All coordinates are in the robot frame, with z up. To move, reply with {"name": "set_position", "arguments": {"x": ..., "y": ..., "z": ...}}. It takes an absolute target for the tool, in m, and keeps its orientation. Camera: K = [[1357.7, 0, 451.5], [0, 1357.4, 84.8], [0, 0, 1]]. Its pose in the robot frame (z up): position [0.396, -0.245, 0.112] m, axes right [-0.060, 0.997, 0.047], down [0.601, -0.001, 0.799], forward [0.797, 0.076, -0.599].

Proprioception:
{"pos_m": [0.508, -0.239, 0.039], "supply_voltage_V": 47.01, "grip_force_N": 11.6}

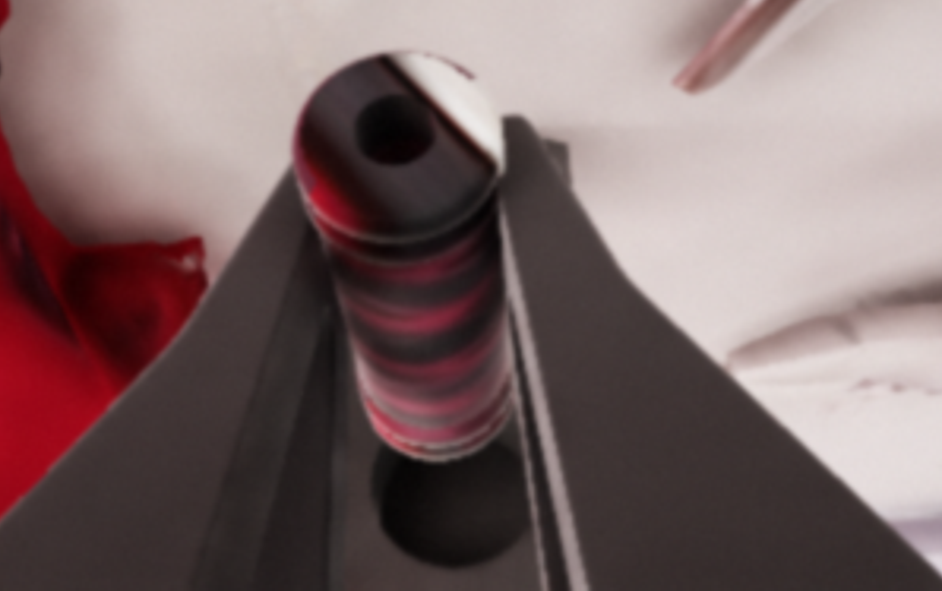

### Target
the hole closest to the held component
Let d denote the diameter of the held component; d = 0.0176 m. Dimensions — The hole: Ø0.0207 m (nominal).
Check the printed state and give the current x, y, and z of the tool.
[0.508, -0.239, 0.039]
